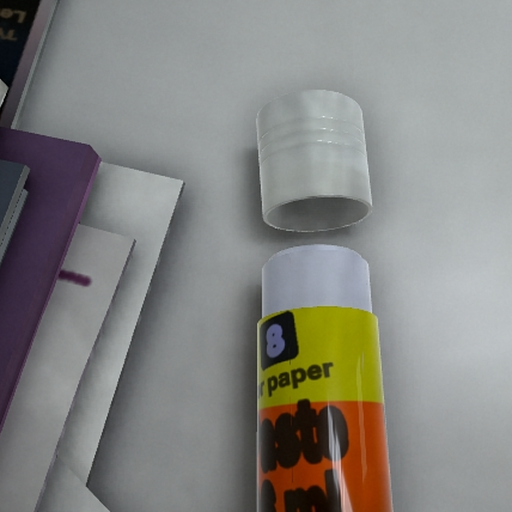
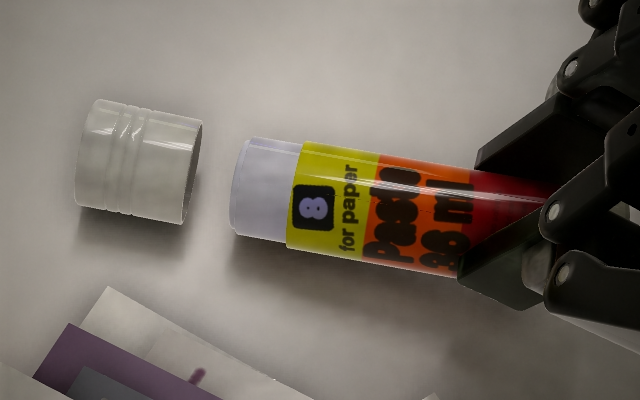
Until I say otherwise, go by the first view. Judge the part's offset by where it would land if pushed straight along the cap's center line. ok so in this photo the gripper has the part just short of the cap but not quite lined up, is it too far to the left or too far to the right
too far to the left

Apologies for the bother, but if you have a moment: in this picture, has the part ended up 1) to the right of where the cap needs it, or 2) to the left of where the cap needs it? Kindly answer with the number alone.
2

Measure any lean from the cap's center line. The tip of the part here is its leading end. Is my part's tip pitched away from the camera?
Yes.

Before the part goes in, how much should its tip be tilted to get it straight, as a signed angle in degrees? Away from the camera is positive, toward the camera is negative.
-7°

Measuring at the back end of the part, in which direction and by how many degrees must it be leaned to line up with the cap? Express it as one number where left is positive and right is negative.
-2°

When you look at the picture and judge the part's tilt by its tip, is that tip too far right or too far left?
The tip is too far right.

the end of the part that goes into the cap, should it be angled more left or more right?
left

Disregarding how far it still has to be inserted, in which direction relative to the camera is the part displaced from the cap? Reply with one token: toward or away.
toward

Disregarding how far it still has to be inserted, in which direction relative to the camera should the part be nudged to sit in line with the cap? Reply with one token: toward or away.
away
